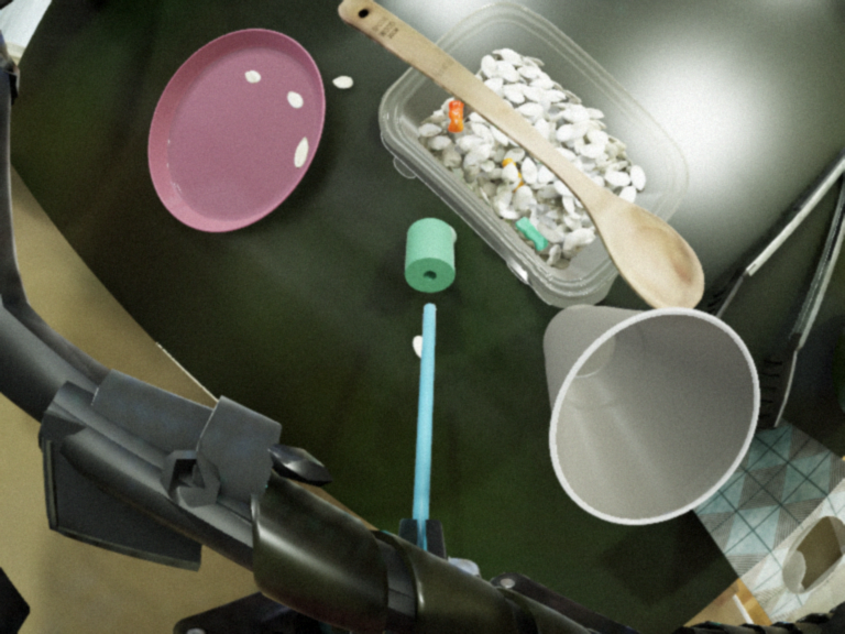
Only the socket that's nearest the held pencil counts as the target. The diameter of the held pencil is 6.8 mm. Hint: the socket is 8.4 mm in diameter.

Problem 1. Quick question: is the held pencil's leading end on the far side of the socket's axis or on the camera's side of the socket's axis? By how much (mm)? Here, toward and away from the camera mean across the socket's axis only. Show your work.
Leading end at [429, 306], socket at [429, 275]
Gap along the axis ≈ 30.5 mm
Pushed straight in, it lands at [430, 268]
Its miss has a component of 7.1 px towards the camera
Scale that way ≈ 1.16 px/mm
Offset = 7.1 / 1.16 = 6.1 mm
Answer: camera's side, 6.1 mm

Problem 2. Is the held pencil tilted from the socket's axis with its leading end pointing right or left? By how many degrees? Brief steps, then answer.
Leading end at [429, 306]
50 mm back along its center line: [426, 384]
If it were straight, that would be at [429, 383]
The difference has a component of 2.5 px left
At about 2.03 px/mm, that's 2.5 / 2.03 = 1.2 mm
Its rear end leans asin(1.2 / 50) = 1° that way, so its leading end points right
Answer: right, 1°

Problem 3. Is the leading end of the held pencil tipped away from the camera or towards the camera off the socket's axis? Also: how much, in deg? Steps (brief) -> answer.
Leading end at [429, 306]
50 mm back along its center line: [426, 384]
If it were straight, that would be at [429, 383]
The difference has a component of 0.6 px away from the camera
At about 1.03 px/mm, that's 0.6 / 1.03 = 0.6 mm
Its rear end leans asin(0.6 / 50) = 1° that way, so its leading end points towards the camera
Answer: towards, 1°
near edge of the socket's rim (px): [429, 270]
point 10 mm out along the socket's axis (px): [429, 287]
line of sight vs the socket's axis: 45°
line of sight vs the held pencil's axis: 50°
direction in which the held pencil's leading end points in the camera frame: [0.04, -0.78, 0.62]
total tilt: 2°
